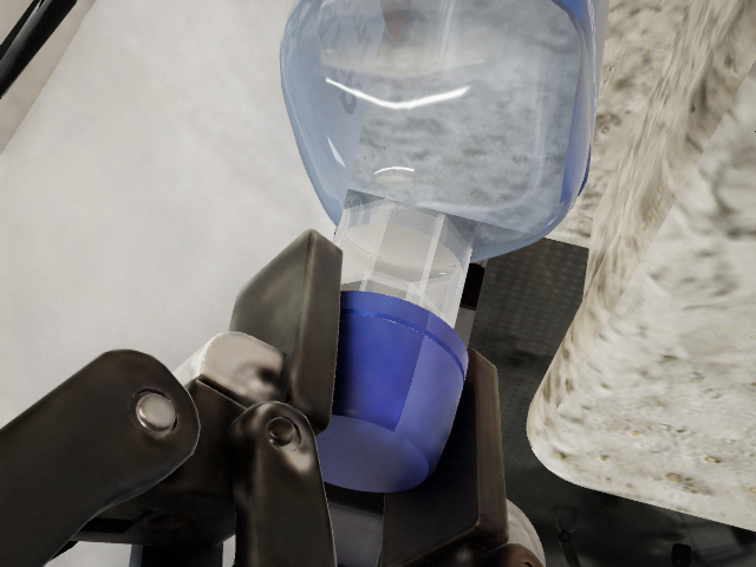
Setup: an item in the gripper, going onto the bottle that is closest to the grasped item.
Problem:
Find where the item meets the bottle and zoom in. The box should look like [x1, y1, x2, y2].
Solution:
[250, 190, 570, 510]
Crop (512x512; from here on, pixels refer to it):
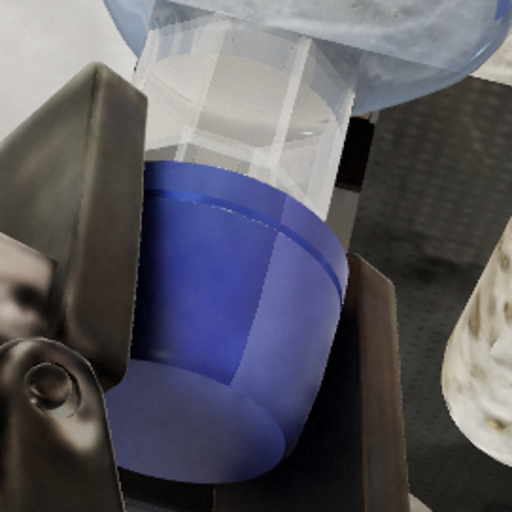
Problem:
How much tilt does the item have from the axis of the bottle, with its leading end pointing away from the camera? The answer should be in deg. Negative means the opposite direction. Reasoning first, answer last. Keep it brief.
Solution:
If it were straight, the item would be seen about 60° from end-on
It's seen about 57° from end-on
Its back end leans 60 - 57 = 3° closer to the camera, so its leading end points farther from the camera
Answer: 3
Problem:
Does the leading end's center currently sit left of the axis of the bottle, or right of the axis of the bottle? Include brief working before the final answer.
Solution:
Leading end at (203, 245), bottle at (208, 207)
Gap along the axis ≈ 4.8 mm
Pushed straight on, it lands at (214, 209)
Its miss has a component of 5.6 px right
Scale that way ≈ 9.14 px/mm
Offset = 5.6 / 9.14 = 0.6 mm
Answer: Right
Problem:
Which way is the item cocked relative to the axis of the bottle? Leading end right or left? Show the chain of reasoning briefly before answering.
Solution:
Leading end at (203, 245)
20 mm back along its center line: (162, 410)
If it were straight, that would be at (154, 413)
The difference has a component of 6.5 px right
At about 10.1 px/mm, that's 6.5 / 10.1 = 0.6 mm
Its back end leans asin(0.6 / 20) = 2° that way, so its leading end points left
Answer: Left
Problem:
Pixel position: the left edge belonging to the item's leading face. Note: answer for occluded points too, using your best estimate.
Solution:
(61, 207)
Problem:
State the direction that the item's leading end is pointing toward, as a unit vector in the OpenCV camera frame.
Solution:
[0.20, -0.77, 0.60]
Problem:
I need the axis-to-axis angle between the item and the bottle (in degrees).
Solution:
3
